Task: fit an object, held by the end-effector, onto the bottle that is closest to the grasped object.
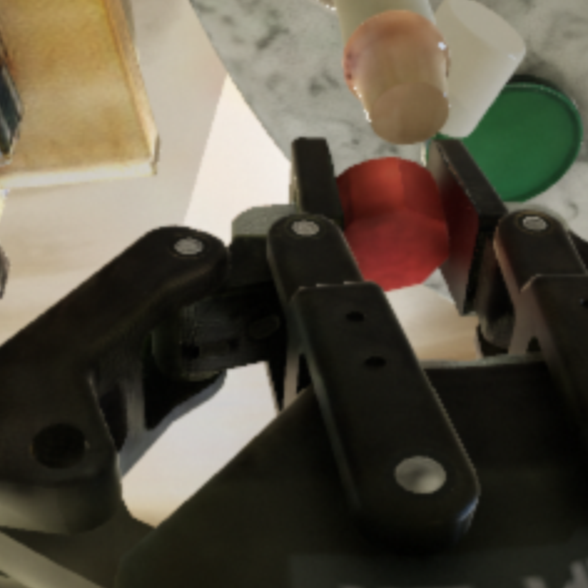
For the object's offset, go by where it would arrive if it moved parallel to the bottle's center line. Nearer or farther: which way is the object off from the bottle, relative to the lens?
Farther

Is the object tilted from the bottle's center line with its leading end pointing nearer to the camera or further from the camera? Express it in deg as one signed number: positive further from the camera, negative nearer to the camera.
0

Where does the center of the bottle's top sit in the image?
x=409, y=114

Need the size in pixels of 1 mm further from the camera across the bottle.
3.5

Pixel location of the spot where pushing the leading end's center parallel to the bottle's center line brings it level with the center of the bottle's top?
x=370, y=138

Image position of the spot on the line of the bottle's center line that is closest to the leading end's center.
x=424, y=177
